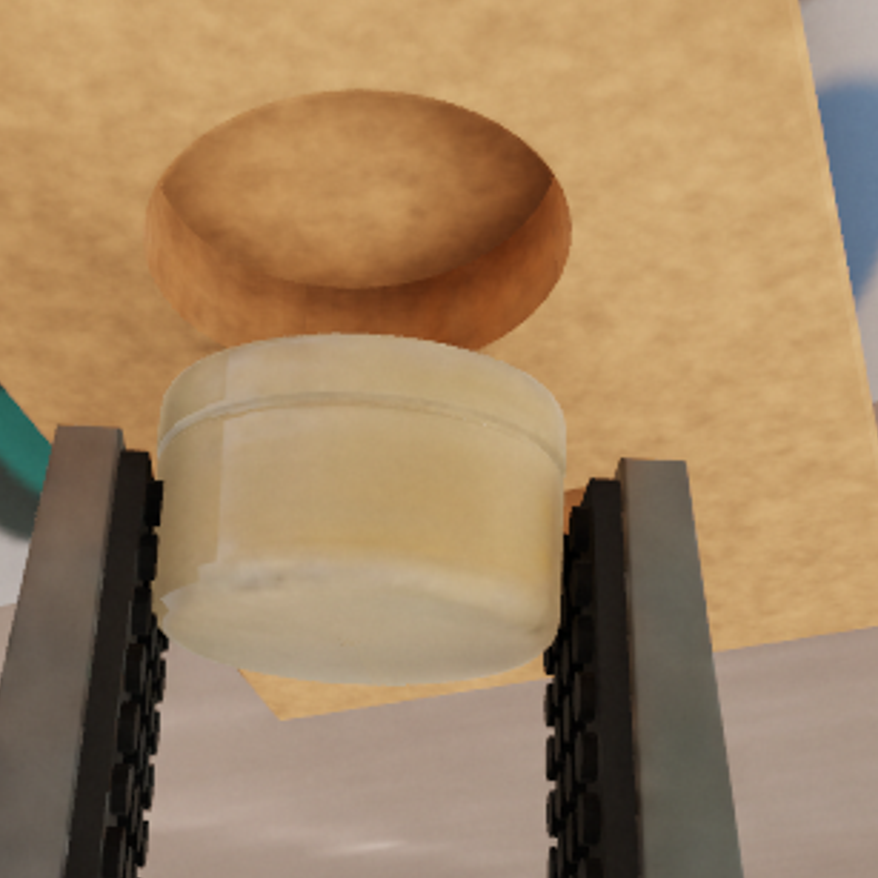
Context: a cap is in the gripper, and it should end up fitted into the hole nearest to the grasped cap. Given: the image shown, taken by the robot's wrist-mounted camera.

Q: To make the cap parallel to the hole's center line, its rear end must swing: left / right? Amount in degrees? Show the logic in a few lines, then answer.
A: Leading end at (362, 414)
10 mm back along its center line: (356, 543)
If it were straight, that would be at (364, 529)
The difference has a component of 8.0 px left
At about 13.95 px/mm, that's 8.0 / 13.95 = 0.6 mm
Its rear end leans asin(0.6 / 10) = 3° that way, so its leading end points right
Answer: 3 degrees right

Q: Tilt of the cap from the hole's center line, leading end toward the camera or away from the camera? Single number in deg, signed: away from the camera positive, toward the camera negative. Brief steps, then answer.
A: Leading end at (362, 414)
10 mm back along its center line: (356, 543)
If it were straight, that would be at (364, 529)
The difference has a component of 17.6 px away from the camera
At about 7.45 px/mm, that's 17.6 / 7.45 = 2.4 mm
Its rear end leans asin(2.4 / 10) = 14° that way, so its leading end points toward the camera
Answer: -14

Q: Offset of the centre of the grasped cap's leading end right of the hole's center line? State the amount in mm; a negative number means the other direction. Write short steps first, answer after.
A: Leading end at (362, 414), hole at (356, 246)
Gap along the axis ≈ 16.9 mm
Pushed straight in, it lands at (359, 246)
Its miss has a component of 2.8 px right
Scale that way ≈ 12.22 px/mm
Offset = 2.8 / 12.22 = 0.2 mm
Answer: +0.2

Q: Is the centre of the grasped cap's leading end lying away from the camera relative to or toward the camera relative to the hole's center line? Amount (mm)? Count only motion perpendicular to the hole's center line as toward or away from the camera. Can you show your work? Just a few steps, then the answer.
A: Leading end at (362, 414), hole at (356, 246)
Gap along the axis ≈ 16.9 mm
Pushed straight in, it lands at (359, 246)
Its miss has a component of 0.2 px toward the camera
Scale that way ≈ 8.11 px/mm
Offset = 0.2 / 8.11 = 0.0 mm
Answer: 0.0 mm

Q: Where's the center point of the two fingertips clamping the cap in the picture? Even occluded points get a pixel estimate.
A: (363, 537)

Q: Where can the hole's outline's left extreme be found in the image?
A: (143, 249)

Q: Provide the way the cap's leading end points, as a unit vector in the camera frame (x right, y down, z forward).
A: [0.05, -0.88, 0.47]
